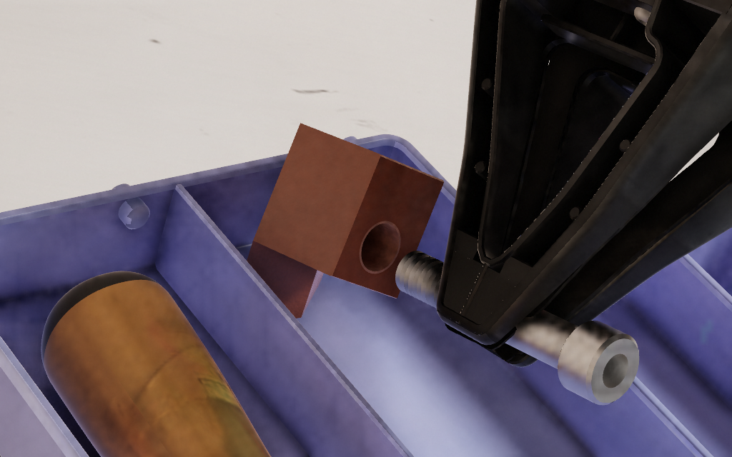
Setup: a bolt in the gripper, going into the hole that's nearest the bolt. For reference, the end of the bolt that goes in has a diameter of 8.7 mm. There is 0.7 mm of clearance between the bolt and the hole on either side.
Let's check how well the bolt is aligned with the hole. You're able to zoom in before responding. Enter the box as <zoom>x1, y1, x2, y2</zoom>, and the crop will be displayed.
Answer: <zoom>320, 160, 470, 310</zoom>
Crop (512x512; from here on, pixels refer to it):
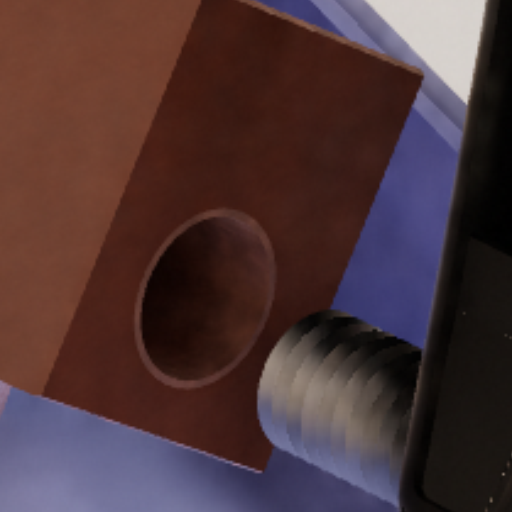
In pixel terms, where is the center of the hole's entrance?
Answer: x=205, y=298
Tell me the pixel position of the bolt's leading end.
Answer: x=306, y=377
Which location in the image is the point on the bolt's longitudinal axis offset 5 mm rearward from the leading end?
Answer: x=364, y=405
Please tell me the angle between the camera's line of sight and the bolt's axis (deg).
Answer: 47
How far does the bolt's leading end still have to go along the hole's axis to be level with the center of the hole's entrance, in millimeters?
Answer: 10 mm
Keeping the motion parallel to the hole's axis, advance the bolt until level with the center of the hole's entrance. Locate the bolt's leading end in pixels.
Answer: x=189, y=325
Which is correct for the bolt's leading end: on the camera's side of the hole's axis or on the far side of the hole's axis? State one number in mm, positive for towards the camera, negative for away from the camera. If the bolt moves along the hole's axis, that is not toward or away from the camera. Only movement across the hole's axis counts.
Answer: 0
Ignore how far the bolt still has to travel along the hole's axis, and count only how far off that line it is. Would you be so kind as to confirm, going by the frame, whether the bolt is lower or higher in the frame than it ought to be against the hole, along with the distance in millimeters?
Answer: Lower, 2 mm
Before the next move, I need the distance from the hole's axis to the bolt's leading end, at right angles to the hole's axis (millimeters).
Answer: 2
